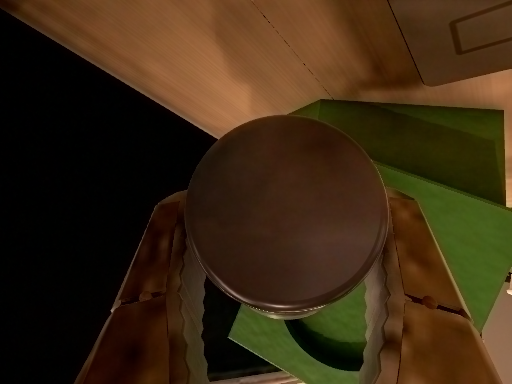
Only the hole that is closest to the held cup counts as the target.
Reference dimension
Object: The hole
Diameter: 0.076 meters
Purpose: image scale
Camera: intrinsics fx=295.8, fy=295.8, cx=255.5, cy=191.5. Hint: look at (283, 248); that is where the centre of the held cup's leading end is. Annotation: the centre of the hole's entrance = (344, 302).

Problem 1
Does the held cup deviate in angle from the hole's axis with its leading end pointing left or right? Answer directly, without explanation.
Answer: left
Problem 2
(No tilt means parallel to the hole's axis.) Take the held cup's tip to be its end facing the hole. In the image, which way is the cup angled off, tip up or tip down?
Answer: Tip down
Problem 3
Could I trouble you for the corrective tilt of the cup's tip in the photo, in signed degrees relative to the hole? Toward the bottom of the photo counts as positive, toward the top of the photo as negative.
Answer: -13°
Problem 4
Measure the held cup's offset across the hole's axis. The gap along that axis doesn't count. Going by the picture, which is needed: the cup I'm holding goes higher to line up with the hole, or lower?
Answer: lower
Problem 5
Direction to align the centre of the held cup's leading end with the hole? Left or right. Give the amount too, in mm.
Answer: right, 32.6 mm
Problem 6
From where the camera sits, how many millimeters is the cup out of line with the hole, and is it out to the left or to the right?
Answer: 32.6 mm, to the left
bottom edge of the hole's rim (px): (345, 371)
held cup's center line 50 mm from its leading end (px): (283, 235)
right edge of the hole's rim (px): (417, 308)
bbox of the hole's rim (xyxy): [280, 237, 417, 371]
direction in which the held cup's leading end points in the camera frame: [0.09, 0.28, 0.95]
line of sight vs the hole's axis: 16 degrees
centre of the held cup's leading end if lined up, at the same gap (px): (344, 311)
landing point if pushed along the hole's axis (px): (288, 245)
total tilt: 17 degrees
